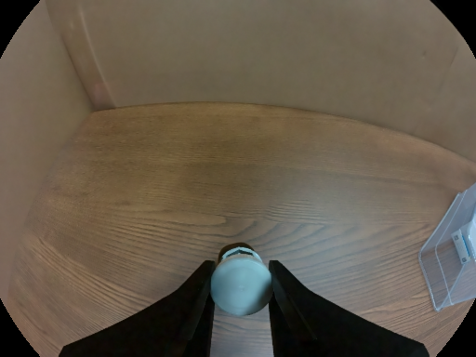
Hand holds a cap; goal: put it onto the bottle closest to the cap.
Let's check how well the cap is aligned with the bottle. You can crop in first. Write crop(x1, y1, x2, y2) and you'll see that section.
crop(190, 240, 300, 350)
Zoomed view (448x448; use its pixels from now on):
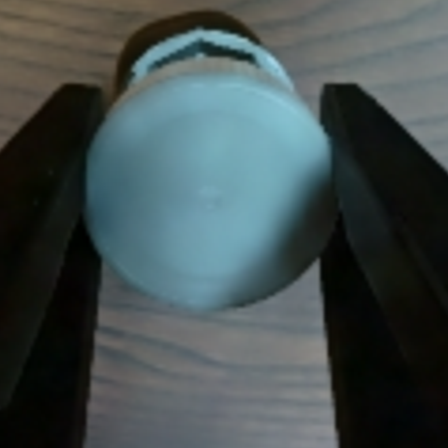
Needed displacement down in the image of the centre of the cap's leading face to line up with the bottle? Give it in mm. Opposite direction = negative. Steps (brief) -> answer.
Leading end at (209, 167), bottle at (206, 111)
Gap along the axis ≈ 8.1 mm
Pushed straight on, it lands at (209, 169)
Its miss has a component of 58.3 px down in the image
Scale that way ≈ 6.86 px/mm
Offset = 58.3 / 6.86 = 8.5 mm
=> -8.5
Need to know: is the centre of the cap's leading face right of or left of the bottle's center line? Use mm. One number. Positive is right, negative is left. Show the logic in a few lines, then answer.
Leading end at (209, 167), bottle at (206, 111)
Gap along the axis ≈ 8.1 mm
Pushed straight on, it lands at (209, 169)
Its miss has a component of 2.7 px right
Scale that way ≈ 7.14 px/mm
Offset = 2.7 / 7.14 = 0.4 mm
=> 0.4
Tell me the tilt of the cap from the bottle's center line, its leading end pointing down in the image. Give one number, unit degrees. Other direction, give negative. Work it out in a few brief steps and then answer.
Leading end at (209, 167)
10 mm back along its center line: (210, 186)
If it were straight, that would be at (209, 165)
The difference has a component of 20.7 px down in the image
At about 8.25 px/mm, that's 20.7 / 8.25 = 2.5 mm
Its top leans asin(2.5 / 10) = 14° that way, so its leading end points up in the image
=> -14
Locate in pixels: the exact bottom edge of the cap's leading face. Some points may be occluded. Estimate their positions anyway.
(209, 271)
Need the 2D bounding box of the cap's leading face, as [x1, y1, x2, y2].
[94, 57, 324, 271]
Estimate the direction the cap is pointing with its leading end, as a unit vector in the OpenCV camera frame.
[0.01, 0.33, 0.94]
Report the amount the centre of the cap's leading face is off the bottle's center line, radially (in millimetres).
8.5
